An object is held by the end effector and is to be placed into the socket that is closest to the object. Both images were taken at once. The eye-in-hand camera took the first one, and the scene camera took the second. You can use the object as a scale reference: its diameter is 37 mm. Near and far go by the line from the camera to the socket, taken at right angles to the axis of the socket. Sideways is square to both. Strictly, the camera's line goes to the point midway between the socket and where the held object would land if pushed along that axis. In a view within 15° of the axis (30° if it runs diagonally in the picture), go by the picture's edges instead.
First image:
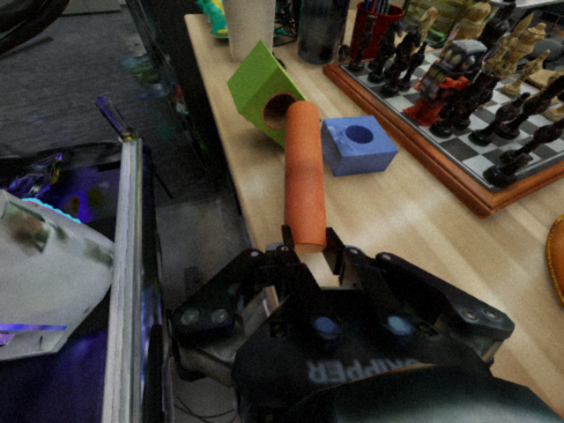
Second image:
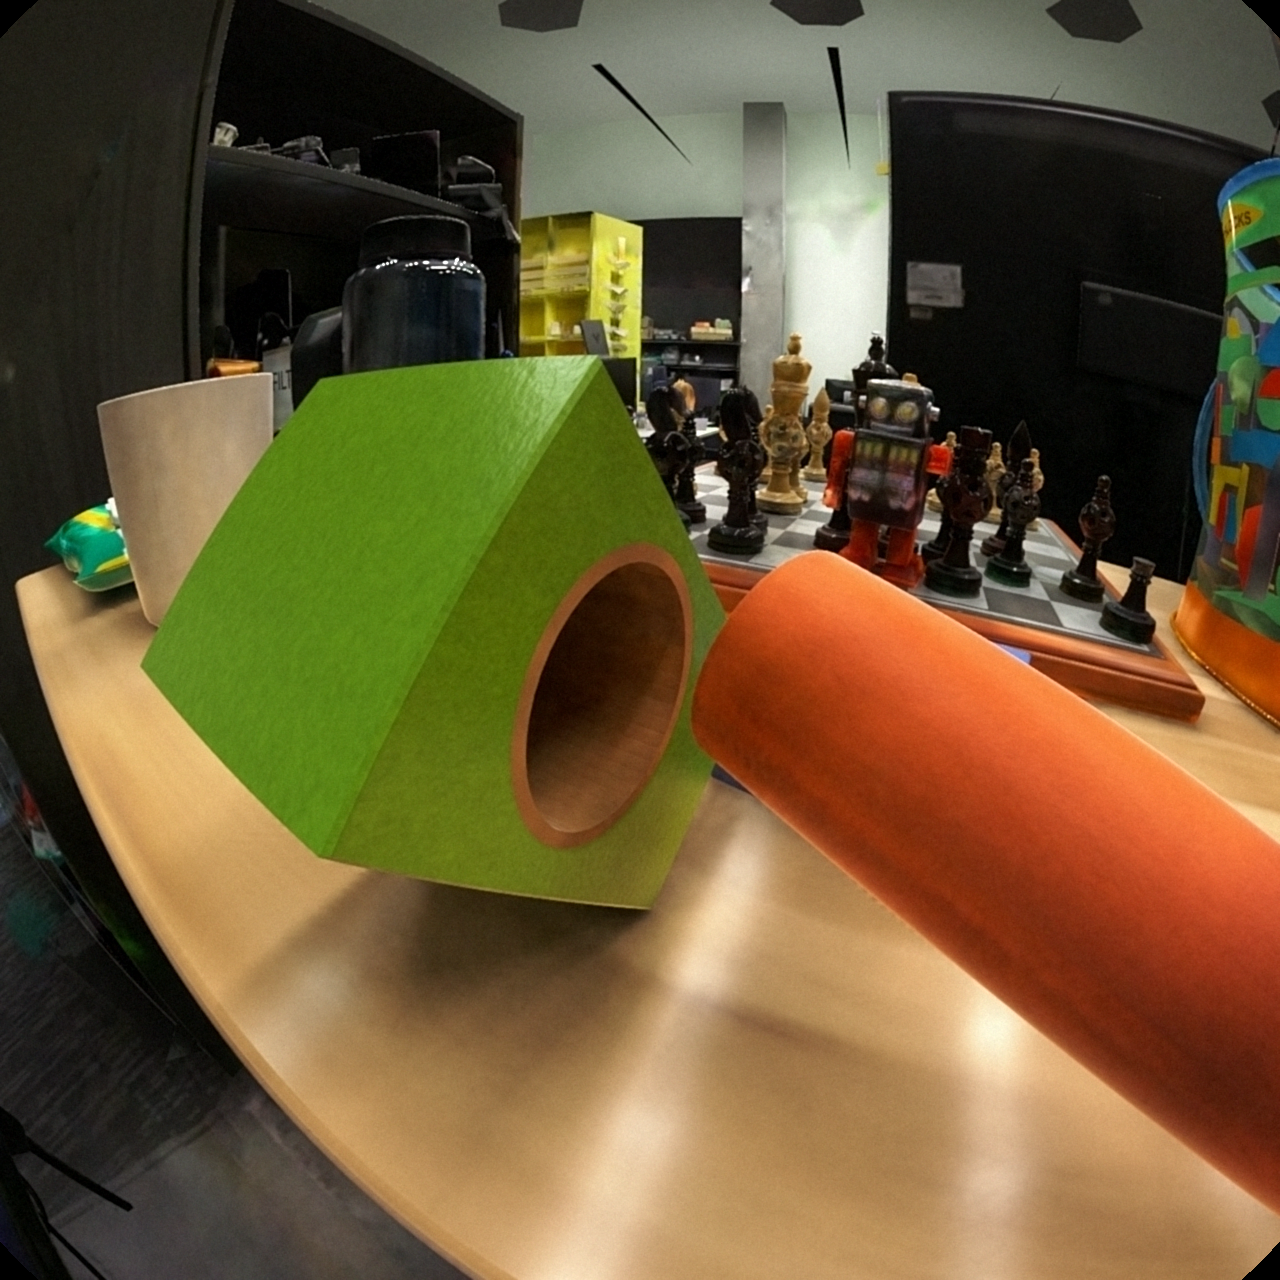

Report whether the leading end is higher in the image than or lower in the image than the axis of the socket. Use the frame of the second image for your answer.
Higher

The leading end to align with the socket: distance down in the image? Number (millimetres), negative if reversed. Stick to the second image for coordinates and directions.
13.1

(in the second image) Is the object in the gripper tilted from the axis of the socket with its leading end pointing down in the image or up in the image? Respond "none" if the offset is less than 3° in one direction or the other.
Up

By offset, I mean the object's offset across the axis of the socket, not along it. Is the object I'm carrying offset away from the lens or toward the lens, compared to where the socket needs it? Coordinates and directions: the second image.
It's offset away from the lens.

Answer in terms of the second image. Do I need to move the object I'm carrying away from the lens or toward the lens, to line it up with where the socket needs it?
I need to move it toward the lens.

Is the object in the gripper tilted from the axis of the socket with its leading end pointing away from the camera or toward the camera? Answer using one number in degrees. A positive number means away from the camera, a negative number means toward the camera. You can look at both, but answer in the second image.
12

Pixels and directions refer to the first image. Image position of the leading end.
[302, 115]

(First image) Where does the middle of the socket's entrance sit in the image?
[280, 112]

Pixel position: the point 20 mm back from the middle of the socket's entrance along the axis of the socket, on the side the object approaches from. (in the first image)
[286, 122]

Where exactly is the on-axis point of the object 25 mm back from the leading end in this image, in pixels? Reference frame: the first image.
[302, 132]

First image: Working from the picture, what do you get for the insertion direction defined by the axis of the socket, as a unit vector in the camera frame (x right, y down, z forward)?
[-0.32, -0.81, 0.49]

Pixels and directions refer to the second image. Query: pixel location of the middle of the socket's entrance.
[619, 701]

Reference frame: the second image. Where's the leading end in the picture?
[776, 657]

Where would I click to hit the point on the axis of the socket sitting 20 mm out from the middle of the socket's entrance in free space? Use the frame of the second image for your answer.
[747, 745]

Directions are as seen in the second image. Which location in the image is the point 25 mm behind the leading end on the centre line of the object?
[905, 748]

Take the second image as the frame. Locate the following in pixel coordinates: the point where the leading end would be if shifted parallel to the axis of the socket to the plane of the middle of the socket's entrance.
[683, 632]

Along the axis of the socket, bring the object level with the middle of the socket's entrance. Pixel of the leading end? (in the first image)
[296, 106]
